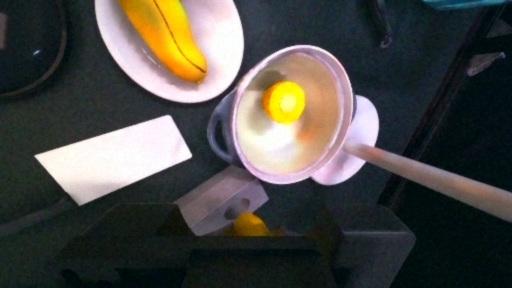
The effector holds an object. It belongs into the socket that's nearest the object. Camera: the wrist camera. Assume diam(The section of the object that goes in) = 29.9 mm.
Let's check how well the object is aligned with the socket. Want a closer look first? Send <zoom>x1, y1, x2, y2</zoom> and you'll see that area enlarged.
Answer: <zoom>170, 150, 270, 250</zoom>
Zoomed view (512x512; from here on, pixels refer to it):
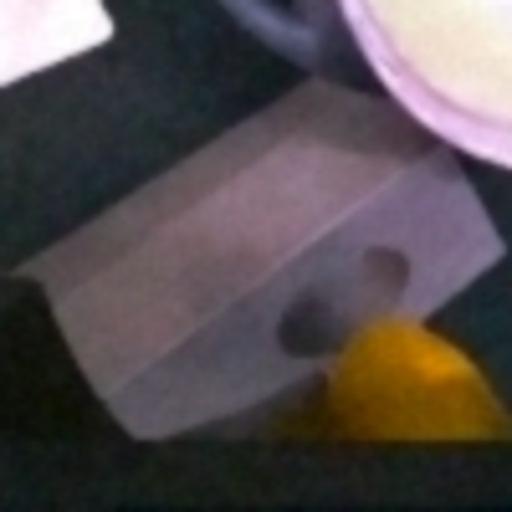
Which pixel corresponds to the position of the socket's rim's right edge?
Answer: [409, 260]
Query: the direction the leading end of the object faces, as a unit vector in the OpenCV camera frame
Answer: [-0.33, -0.56, 0.76]
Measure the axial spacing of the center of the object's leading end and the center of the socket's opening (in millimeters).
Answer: 9.7
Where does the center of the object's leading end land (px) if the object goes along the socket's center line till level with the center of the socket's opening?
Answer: [354, 289]
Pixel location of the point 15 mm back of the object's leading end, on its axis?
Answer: [397, 400]
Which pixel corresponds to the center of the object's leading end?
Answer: [375, 326]
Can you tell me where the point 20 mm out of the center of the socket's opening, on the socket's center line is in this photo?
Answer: [392, 385]
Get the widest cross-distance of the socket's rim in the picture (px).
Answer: 156
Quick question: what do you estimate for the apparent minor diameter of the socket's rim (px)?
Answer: 79
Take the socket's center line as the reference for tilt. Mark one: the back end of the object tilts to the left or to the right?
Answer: left
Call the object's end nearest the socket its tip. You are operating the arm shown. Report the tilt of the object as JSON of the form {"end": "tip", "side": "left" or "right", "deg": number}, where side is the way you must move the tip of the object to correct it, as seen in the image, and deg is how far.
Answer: {"end": "tip", "side": "left", "deg": 12}
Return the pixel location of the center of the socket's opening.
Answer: [346, 303]
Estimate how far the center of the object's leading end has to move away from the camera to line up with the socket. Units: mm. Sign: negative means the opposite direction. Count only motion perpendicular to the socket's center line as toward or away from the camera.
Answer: +2.8
